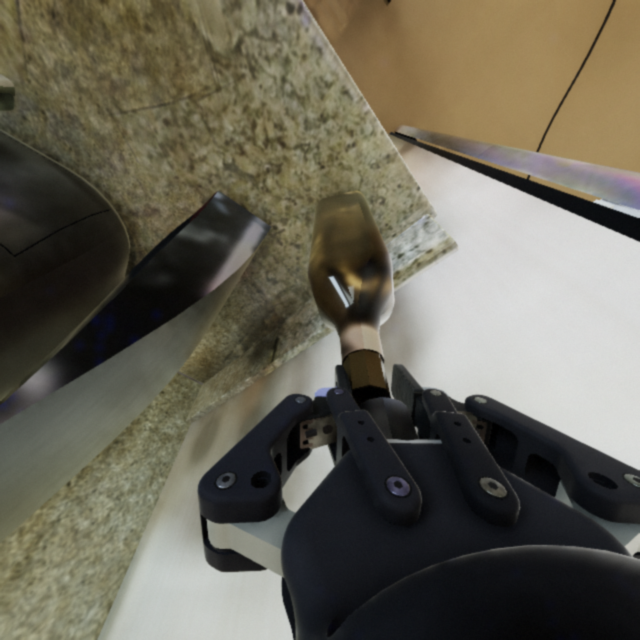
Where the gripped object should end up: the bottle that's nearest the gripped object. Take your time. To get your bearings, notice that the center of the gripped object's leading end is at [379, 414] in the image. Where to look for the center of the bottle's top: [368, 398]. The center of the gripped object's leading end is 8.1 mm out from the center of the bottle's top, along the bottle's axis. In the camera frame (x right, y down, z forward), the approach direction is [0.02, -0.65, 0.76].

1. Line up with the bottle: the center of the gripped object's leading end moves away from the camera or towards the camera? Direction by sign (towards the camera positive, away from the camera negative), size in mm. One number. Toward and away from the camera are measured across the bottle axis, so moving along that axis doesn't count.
3.4
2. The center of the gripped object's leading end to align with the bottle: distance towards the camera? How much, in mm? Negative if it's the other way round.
3.4
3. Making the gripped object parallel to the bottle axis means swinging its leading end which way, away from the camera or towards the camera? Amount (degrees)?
Towards, 5 degrees
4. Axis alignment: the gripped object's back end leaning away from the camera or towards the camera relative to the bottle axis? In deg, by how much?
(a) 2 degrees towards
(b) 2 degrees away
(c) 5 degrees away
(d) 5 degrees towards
d
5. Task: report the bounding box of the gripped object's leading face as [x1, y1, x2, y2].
[351, 396, 408, 430]
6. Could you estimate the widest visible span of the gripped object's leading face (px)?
57 px
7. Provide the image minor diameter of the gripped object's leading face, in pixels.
34 px
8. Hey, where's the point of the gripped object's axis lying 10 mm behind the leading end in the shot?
[383, 431]
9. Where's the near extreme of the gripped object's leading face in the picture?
[377, 396]
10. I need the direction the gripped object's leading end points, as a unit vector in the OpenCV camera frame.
[0.01, -0.57, 0.82]
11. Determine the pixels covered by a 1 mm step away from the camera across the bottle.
1.0
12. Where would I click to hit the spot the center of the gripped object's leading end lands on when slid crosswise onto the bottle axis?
[369, 411]
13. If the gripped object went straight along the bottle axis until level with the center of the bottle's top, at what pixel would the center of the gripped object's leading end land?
[377, 400]
